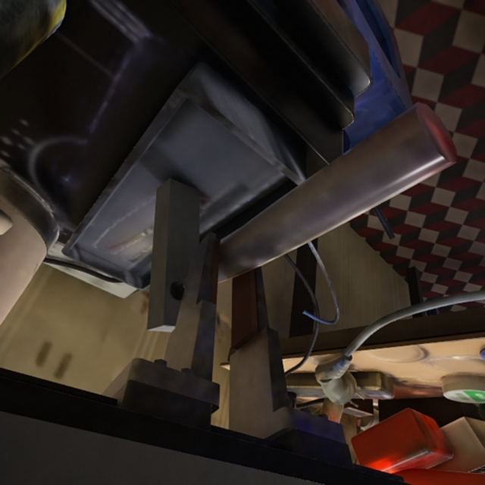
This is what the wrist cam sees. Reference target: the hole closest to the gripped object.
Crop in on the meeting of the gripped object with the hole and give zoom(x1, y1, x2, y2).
zoom(150, 240, 250, 340)
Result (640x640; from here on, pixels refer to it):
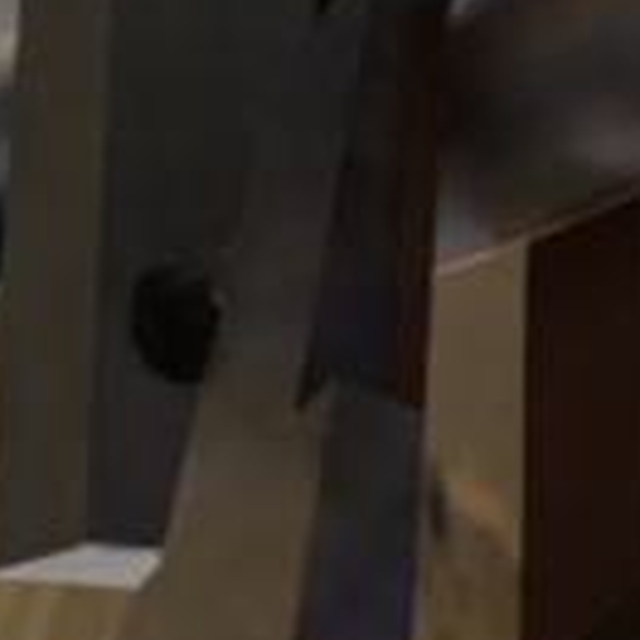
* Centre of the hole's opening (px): (183, 320)
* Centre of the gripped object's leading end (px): (248, 285)
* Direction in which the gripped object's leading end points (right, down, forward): [-0.55, 0.36, 0.75]
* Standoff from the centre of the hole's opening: 7 mm
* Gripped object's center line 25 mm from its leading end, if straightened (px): (418, 218)
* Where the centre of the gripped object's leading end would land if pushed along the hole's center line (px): (205, 302)
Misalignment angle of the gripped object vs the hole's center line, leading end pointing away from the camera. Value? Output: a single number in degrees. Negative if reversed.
+9
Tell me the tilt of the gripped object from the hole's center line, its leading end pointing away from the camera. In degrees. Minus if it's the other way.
+9
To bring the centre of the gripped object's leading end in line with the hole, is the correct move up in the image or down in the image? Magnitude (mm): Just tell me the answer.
1 mm down
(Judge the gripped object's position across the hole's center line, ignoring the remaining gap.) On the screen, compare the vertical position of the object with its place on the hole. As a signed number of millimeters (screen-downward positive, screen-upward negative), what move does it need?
+1 mm
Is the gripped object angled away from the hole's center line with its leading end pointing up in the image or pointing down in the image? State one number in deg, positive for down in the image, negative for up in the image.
+5
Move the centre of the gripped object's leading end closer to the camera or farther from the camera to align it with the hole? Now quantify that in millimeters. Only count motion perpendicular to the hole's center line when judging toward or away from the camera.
3 mm closer
